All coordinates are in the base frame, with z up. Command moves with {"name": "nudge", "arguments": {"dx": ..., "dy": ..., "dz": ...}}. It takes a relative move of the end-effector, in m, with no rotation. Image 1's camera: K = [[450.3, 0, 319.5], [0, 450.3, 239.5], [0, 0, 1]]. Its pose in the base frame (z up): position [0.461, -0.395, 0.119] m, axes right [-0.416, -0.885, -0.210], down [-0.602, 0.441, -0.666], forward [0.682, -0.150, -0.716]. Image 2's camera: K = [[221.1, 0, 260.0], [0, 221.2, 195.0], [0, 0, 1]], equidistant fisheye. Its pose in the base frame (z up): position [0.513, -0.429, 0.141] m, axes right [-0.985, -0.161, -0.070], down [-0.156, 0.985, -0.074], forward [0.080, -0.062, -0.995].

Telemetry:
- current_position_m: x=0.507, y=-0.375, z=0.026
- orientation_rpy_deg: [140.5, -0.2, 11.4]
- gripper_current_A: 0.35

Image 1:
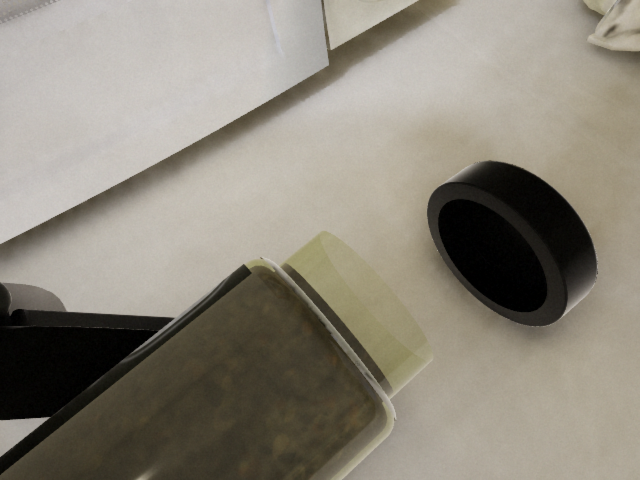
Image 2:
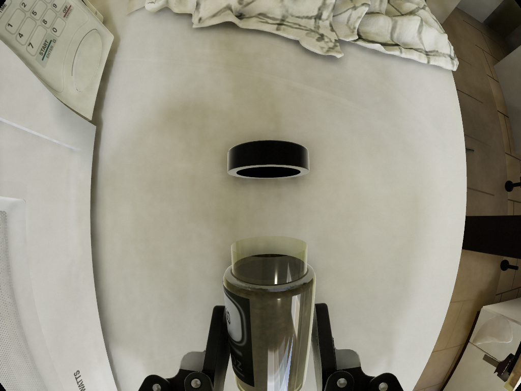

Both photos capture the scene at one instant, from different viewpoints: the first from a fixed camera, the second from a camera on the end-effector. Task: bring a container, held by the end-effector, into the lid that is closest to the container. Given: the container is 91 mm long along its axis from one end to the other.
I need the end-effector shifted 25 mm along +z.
{"name": "nudge", "arguments": {"dx": 0.000, "dy": 0.000, "dz": 0.025}}
